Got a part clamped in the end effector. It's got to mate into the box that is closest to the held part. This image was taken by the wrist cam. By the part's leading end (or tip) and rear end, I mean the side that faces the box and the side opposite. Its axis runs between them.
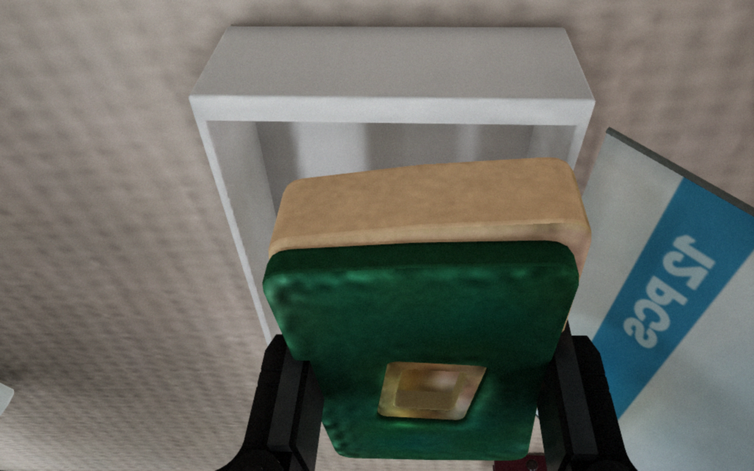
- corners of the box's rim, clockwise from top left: (206, 120), (582, 130), (494, 385), (281, 375)
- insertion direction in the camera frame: [0.06, -0.73, 0.68]

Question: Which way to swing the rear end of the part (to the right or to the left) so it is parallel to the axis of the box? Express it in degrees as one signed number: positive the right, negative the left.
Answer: +0.2

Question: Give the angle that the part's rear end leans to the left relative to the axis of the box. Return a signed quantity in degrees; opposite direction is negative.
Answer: +0.2

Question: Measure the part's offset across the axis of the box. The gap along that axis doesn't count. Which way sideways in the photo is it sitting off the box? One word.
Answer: right

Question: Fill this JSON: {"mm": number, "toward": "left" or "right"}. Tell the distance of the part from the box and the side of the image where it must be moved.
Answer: {"mm": 11, "toward": "left"}
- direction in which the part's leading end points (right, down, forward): [0.06, -0.74, 0.67]

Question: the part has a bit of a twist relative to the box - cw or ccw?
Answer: ccw

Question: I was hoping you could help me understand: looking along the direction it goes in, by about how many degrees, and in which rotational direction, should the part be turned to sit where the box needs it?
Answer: 5.5° clockwise
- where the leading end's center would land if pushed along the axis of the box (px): (424, 290)
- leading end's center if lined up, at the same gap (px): (388, 300)
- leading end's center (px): (424, 302)
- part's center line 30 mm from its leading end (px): (424, 394)
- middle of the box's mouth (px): (388, 288)

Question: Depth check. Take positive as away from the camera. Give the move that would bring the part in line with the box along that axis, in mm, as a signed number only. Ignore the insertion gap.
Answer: -1

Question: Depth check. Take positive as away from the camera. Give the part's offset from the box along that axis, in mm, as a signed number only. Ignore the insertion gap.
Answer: +1

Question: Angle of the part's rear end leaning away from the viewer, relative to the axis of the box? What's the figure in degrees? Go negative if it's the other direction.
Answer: +0.9
